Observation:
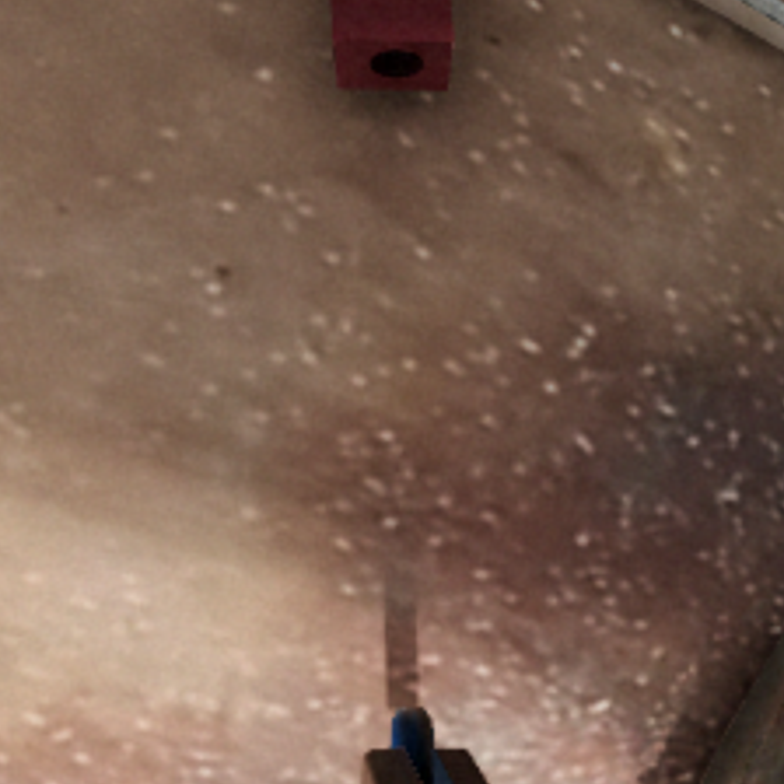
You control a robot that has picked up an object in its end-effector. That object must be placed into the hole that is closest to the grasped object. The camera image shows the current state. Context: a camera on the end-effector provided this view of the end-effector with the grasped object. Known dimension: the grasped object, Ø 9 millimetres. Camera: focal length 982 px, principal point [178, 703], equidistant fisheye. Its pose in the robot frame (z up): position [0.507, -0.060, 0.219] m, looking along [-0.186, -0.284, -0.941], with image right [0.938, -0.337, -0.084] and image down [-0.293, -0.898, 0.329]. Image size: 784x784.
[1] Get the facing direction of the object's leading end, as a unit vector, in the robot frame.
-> [0.26, 0.83, -0.50]

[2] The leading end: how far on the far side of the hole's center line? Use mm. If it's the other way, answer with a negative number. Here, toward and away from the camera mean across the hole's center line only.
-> -0.1

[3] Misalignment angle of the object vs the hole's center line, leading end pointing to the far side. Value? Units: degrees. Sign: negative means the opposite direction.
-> 16

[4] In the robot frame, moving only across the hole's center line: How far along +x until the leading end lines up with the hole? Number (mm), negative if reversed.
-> -1.9

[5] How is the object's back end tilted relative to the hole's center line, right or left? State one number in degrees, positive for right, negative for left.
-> 5

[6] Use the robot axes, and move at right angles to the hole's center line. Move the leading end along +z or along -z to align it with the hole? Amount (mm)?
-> 0.4 mm -z

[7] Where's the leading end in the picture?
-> [411, 708]

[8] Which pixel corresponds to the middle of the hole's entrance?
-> [396, 64]

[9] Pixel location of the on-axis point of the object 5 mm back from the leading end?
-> [412, 736]

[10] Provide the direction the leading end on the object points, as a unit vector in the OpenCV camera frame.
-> [0.00, -0.98, 0.19]

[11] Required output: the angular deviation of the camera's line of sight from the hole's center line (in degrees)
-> 58

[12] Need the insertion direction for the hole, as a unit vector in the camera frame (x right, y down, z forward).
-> [0.02, -1.00, -0.09]

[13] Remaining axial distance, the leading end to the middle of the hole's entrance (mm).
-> 124.9 mm

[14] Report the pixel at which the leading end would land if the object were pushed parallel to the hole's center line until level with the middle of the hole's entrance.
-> [407, 63]
